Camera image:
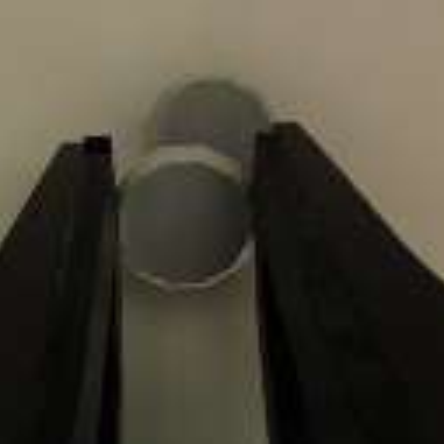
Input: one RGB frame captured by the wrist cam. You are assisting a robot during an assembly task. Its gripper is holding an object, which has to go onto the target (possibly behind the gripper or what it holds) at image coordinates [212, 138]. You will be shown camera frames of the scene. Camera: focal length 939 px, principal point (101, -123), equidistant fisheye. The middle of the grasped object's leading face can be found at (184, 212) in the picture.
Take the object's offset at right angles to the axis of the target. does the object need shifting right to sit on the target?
yes

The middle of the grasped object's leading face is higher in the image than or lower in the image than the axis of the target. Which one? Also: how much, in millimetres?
lower, 8 mm

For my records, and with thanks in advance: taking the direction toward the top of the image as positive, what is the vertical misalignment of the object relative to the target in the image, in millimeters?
-8 mm
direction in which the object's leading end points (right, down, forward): [0.06, 0.07, 1.00]
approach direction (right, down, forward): [0.07, 0.21, 0.98]

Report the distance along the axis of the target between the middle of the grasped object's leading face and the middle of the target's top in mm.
Can't tell exactly from nearly end-on: about 0 to 10 mm. A side view would settle it.
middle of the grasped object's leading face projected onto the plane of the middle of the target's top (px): (183, 205)
